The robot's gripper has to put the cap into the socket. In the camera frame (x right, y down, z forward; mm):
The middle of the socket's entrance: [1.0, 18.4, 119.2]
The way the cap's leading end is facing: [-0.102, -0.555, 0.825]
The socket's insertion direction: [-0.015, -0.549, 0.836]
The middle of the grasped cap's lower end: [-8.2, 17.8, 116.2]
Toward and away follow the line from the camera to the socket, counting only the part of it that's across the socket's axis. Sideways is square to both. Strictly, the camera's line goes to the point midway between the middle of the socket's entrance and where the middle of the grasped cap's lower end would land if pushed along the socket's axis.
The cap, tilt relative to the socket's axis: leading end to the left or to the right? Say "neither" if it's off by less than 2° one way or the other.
left
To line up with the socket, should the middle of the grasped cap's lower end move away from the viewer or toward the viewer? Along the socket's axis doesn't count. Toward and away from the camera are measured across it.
away
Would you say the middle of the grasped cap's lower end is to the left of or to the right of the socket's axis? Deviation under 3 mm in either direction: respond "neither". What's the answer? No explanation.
left
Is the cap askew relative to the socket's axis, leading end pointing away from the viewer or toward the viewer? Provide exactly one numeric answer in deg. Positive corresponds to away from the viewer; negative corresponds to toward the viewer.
-1
